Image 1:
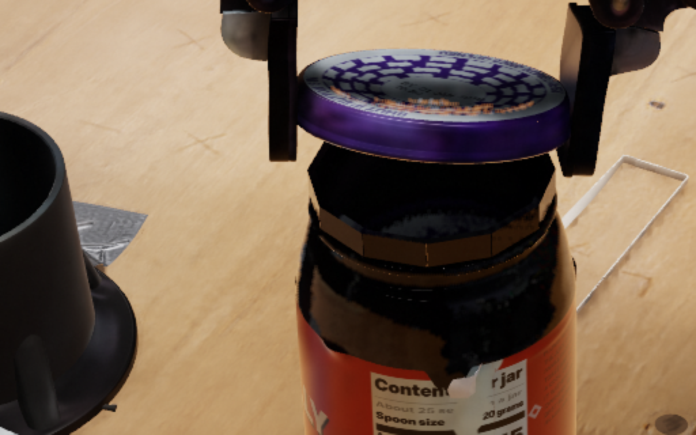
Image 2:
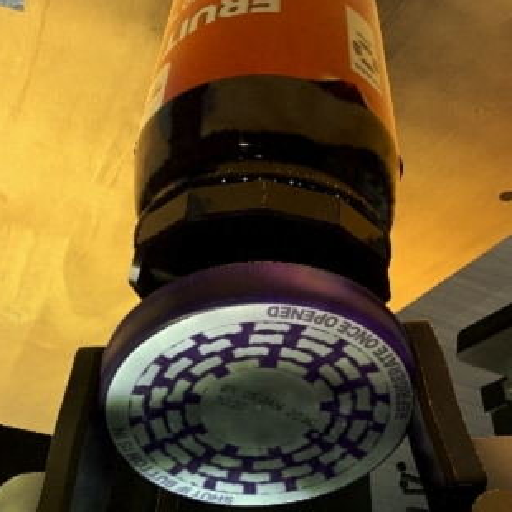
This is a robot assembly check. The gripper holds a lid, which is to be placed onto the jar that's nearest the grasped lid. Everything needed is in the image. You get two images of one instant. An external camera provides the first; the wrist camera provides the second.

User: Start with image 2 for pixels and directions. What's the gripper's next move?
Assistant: Swing the lid's rear end 5° to the left and 18° further from the camera, pivoting on its leading end. Move the lid 0.8 mm to the left and 6.5 mm nearer to the camera. Then push it straight on.
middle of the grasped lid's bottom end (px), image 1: (431, 120)
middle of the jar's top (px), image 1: (431, 168)
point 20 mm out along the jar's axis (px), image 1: (428, 100)
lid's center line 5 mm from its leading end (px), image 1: (433, 100)
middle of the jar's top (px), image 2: (259, 290)
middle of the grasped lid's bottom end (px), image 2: (257, 381)
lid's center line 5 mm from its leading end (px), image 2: (259, 400)
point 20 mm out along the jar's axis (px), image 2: (254, 374)
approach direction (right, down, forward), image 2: [0.06, -0.75, 0.66]
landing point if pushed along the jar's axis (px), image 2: (261, 305)
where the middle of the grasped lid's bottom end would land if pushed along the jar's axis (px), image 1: (433, 184)

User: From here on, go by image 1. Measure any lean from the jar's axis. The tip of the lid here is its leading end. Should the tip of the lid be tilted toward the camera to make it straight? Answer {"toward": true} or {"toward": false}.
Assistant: {"toward": false}
